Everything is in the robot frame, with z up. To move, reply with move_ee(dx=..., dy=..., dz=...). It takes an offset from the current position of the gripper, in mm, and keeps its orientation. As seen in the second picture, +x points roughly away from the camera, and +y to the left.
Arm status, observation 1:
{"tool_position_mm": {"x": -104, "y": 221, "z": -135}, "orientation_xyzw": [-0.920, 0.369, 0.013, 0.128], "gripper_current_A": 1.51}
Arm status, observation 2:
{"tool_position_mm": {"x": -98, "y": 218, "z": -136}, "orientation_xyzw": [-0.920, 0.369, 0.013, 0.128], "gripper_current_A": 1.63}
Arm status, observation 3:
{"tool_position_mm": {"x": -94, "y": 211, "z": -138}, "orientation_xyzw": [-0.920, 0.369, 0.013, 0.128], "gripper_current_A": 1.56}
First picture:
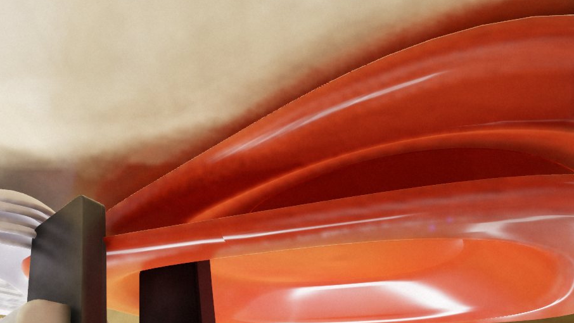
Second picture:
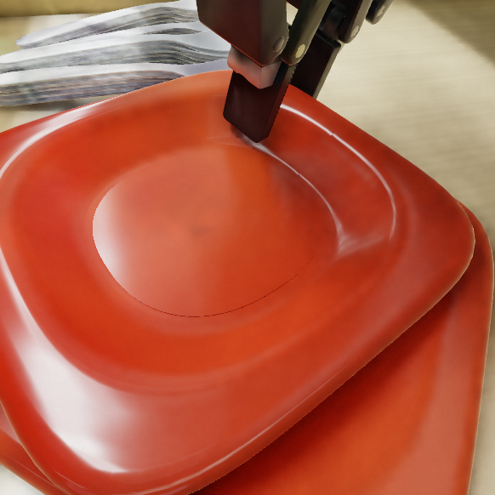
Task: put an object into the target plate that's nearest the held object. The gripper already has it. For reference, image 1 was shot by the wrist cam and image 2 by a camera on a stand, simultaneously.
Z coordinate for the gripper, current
-138 mm
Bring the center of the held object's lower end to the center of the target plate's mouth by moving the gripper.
move_ee(dx=-21, dy=-13, dz=0)
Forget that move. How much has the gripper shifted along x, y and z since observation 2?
{"x": 4, "y": -7, "z": -2}
